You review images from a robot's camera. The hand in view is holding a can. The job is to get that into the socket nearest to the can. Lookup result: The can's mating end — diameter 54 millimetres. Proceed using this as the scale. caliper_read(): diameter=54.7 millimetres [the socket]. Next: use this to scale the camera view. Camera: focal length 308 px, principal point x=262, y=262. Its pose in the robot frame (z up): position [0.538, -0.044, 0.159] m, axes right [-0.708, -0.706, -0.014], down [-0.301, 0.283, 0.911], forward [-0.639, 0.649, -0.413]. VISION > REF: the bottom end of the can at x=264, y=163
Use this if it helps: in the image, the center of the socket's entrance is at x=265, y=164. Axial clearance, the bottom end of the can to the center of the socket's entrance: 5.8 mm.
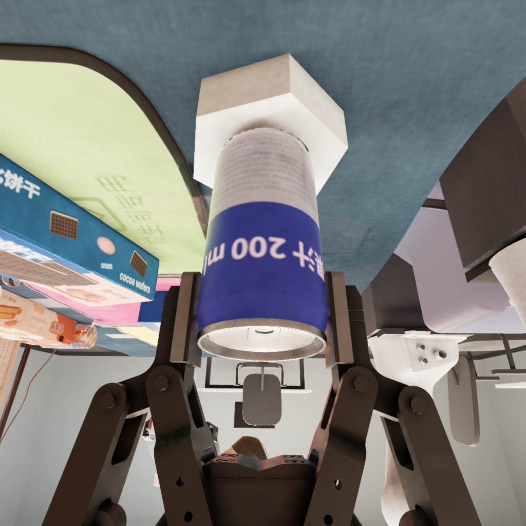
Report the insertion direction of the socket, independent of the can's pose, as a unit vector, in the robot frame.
[0.00, 0.00, -1.00]

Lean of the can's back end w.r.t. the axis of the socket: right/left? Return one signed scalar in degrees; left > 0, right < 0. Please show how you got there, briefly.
Leading end at x=264, y=163
50 mm back along its center line: x=263, y=235
If it were straight, that would be at x=263, y=241
The difference has a component of 0.2 px left
At about 2.03 px/mm, that's 0.2 / 2.03 = 0.1 mm
Its back end leans asin(0.1 / 50) = 0° that way
Answer: 0

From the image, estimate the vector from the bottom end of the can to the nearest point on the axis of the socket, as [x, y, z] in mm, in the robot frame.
[-5.5, 5.0, 0.0]

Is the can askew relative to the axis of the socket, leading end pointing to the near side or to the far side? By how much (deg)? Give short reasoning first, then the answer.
Leading end at x=264, y=163
50 mm back along its center line: x=263, y=235
If it were straight, that would be at x=263, y=241
The difference has a component of 5.0 px to the near side
At about 0.98 px/mm, that's 5.0 / 0.98 = 5.1 mm
Its back end leans asin(5.1 / 50) = 6° that way, so its leading end points to the far side
Answer: far side, 6°

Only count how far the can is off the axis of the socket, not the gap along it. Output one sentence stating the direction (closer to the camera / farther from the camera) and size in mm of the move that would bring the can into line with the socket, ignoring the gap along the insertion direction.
Move it 7.4 mm farther from the camera.

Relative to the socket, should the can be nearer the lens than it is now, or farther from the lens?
Farther

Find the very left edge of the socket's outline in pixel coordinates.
x=219, y=164

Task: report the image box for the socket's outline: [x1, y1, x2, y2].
[219, 127, 311, 193]

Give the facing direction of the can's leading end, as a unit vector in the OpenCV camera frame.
[0.02, -0.86, 0.50]
